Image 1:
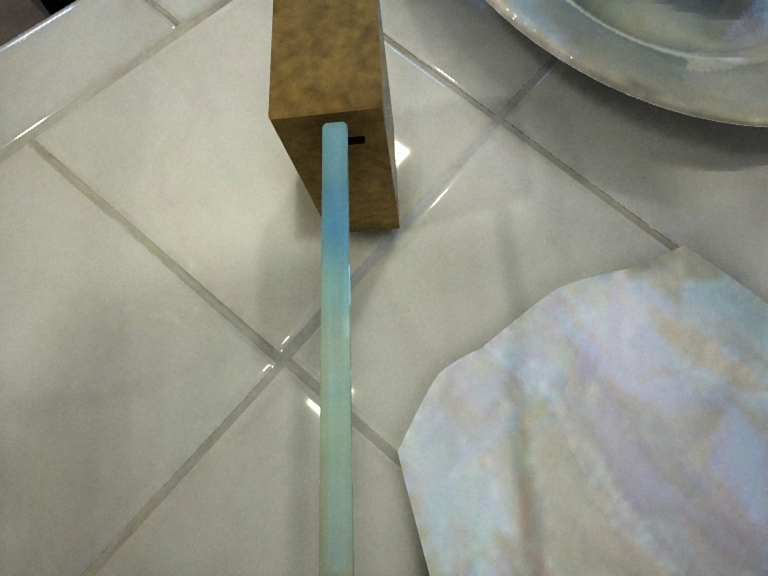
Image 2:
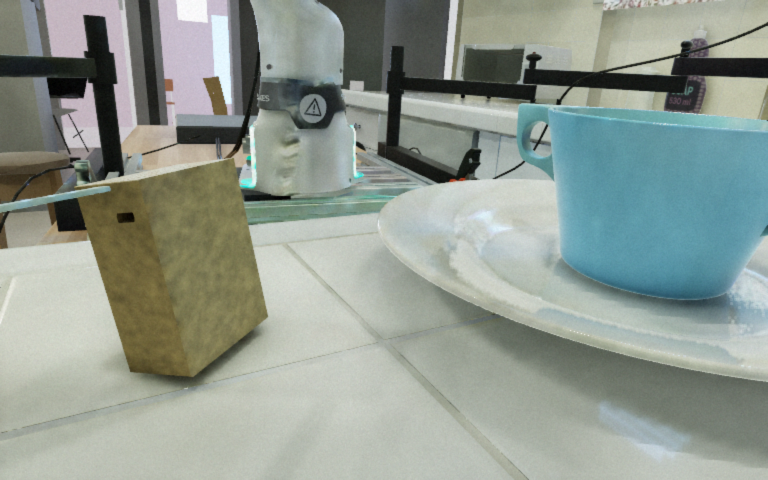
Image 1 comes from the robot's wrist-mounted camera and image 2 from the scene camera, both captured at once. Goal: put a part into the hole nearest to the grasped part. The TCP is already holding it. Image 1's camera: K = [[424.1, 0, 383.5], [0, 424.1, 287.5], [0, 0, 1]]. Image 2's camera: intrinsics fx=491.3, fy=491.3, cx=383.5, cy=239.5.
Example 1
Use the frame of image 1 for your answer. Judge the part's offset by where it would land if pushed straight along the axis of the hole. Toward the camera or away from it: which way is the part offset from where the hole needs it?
Toward

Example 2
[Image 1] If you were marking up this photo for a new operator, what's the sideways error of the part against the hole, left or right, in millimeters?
Left, 3.3 mm
